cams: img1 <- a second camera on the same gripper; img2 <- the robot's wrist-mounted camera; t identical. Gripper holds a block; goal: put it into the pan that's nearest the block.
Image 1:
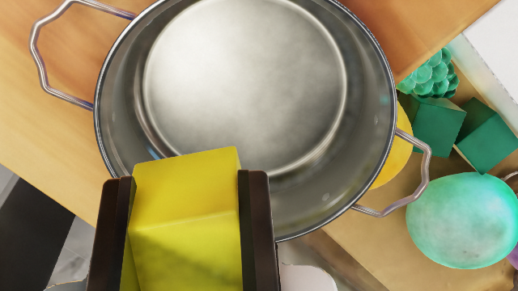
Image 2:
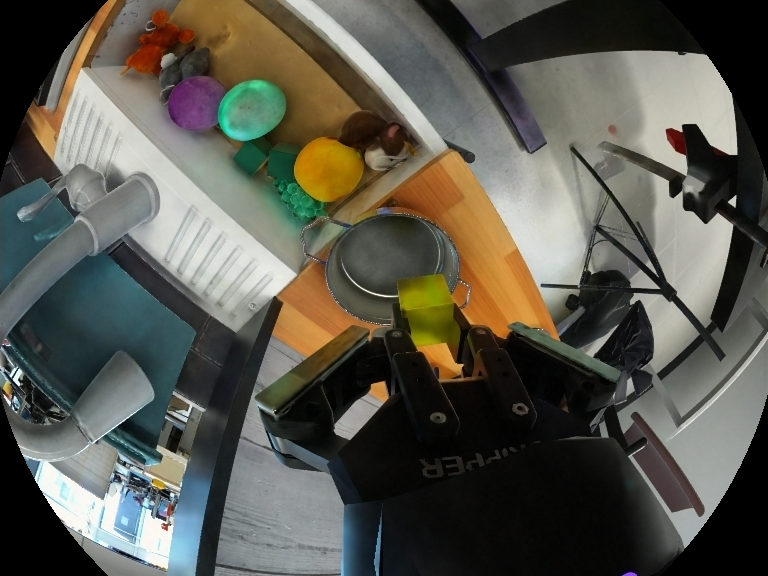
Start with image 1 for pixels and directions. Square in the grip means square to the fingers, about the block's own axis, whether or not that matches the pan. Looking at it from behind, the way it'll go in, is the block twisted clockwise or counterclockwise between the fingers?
counterclockwise

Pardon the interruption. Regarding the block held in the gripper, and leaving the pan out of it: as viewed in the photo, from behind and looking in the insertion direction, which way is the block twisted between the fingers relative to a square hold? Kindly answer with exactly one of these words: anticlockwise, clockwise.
anticlockwise

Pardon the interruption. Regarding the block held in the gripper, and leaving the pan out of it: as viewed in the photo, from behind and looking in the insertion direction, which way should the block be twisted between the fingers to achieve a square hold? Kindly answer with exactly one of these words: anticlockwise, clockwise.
clockwise

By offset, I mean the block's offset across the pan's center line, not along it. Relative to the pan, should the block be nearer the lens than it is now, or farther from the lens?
Nearer

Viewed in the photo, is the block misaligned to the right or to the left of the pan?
Left

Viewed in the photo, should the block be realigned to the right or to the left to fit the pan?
Right
